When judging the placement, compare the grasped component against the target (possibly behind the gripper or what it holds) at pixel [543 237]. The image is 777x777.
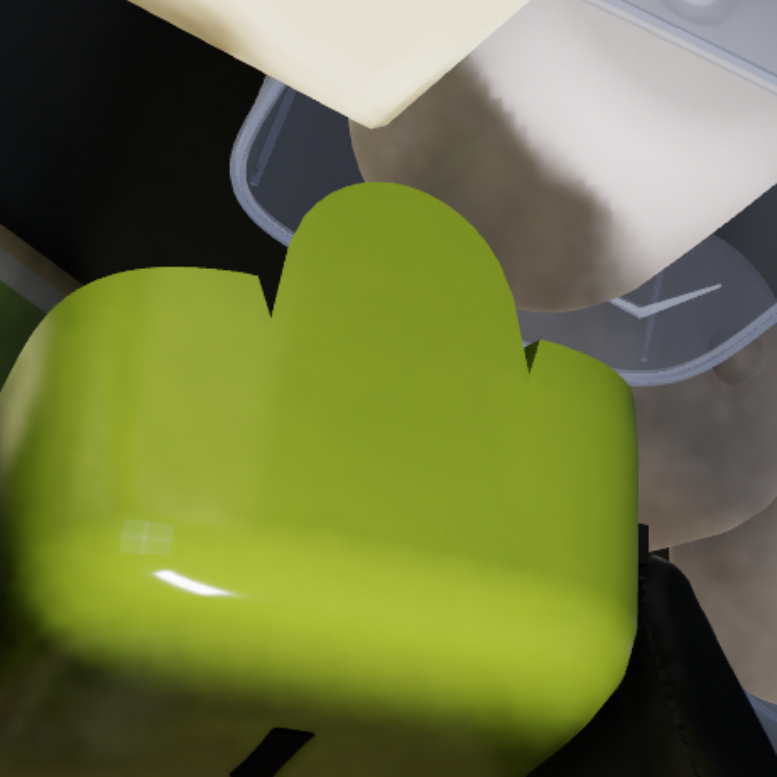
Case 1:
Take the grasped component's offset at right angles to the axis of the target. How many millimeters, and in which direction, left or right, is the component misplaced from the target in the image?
16 mm, left
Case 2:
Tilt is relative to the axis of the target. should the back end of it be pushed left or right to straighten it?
left
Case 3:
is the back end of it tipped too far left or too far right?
right
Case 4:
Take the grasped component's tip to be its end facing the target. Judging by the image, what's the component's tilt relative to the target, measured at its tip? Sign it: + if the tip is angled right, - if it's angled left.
-13.7°
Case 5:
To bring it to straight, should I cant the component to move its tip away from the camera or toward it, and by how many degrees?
Tip toward the camera, 2.5°
